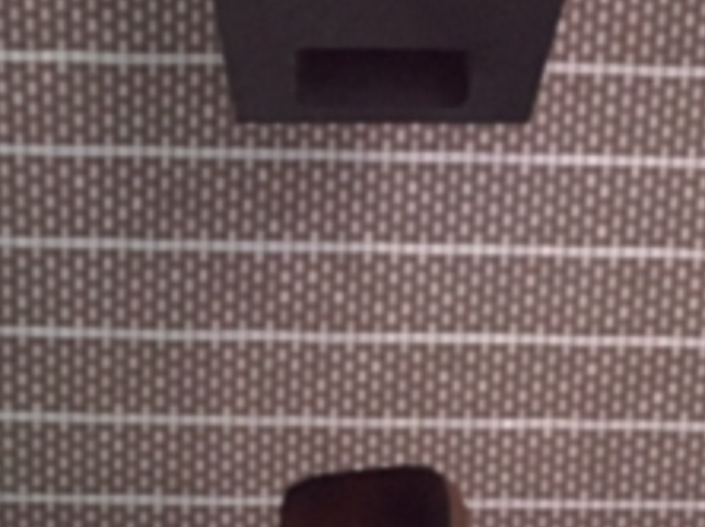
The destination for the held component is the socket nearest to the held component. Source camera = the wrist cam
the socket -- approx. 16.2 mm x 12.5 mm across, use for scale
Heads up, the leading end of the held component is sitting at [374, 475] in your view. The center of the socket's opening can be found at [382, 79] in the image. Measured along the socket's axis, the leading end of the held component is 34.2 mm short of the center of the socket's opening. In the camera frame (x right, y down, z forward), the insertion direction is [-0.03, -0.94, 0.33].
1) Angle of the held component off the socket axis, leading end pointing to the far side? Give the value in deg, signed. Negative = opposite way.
+1.1
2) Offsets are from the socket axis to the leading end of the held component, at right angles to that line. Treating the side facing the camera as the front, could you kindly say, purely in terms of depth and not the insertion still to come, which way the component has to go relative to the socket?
Toward the front
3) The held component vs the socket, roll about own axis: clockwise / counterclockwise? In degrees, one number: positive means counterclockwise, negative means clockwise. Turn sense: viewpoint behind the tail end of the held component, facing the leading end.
+16.0
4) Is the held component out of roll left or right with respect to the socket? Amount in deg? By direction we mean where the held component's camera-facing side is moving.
Left, 16.0°
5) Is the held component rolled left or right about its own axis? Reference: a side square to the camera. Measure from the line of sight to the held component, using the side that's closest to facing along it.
Left
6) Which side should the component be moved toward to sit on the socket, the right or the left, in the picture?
right
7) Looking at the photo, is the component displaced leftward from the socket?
Yes
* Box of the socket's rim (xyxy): [289, 47, 477, 108]
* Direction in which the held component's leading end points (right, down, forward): [-0.05, -0.94, 0.34]
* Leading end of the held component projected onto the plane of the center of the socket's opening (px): [371, 116]
